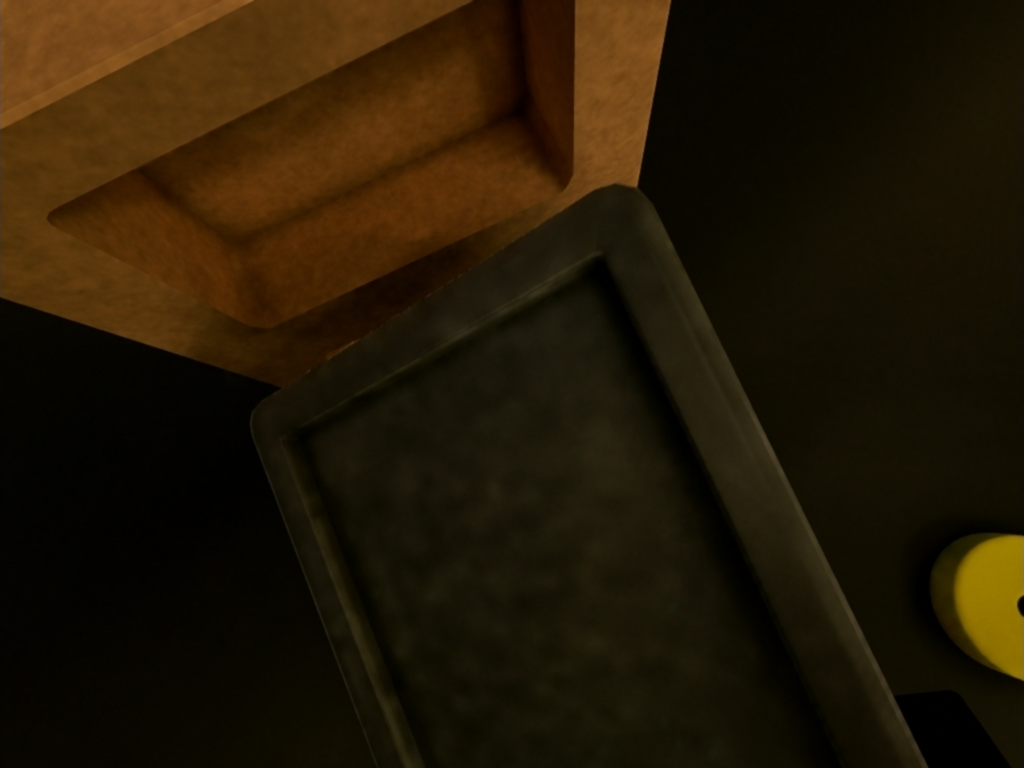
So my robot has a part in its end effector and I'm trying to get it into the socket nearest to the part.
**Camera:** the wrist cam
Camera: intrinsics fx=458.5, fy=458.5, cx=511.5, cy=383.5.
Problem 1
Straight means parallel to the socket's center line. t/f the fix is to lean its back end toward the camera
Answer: true

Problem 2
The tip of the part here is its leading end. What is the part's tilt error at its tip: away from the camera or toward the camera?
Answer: The tip is off by 7° toward the camera.

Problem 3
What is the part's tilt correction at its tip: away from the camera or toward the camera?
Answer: The tip needs 7° away from the camera.

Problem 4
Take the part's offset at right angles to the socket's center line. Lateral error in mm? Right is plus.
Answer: 4 mm

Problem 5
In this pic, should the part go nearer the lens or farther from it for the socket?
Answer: Nearer
